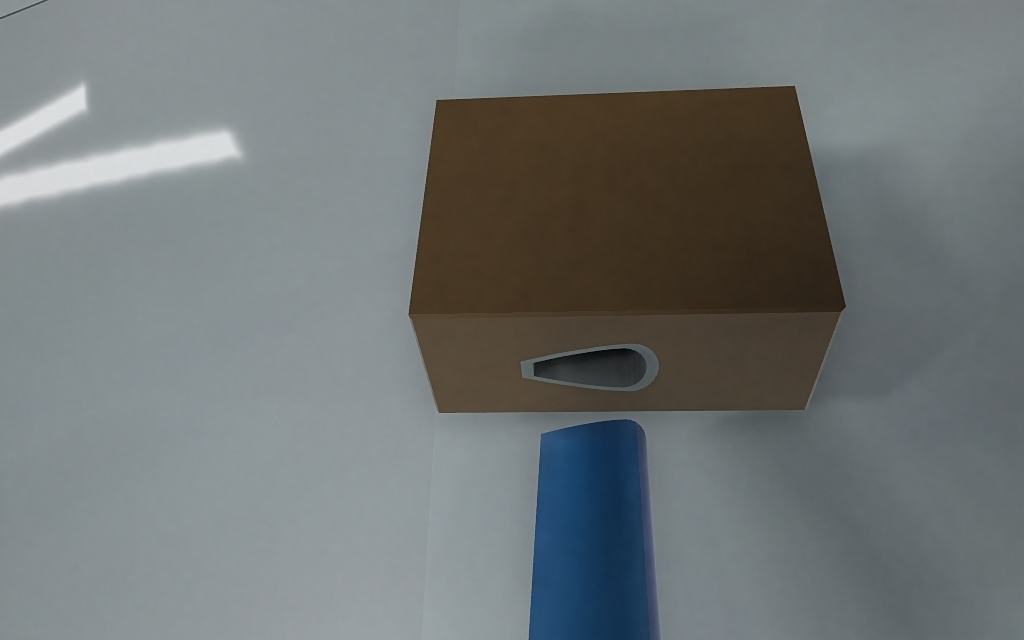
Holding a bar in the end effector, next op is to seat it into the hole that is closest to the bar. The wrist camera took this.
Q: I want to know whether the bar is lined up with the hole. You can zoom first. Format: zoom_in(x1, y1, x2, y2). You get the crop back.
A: zoom_in(290, 110, 820, 640)
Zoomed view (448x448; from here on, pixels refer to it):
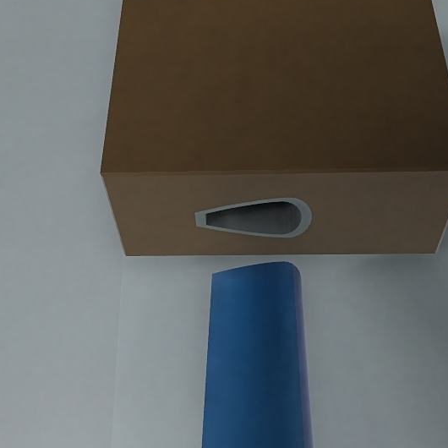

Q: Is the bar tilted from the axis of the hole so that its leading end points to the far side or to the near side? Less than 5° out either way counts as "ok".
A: far side

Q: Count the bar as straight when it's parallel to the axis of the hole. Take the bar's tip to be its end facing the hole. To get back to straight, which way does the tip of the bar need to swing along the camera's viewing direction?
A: Toward the camera

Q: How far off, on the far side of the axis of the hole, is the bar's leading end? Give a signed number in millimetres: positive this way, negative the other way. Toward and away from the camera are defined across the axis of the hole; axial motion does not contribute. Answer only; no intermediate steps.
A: -1.6
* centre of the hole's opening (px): [253, 218]
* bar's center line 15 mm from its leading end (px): [257, 361]
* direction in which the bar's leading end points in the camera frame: [0.07, -0.60, 0.80]
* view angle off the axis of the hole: 57°
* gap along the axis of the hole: 11.8 mm
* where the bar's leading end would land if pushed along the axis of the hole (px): [255, 213]
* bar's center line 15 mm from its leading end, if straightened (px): [258, 378]
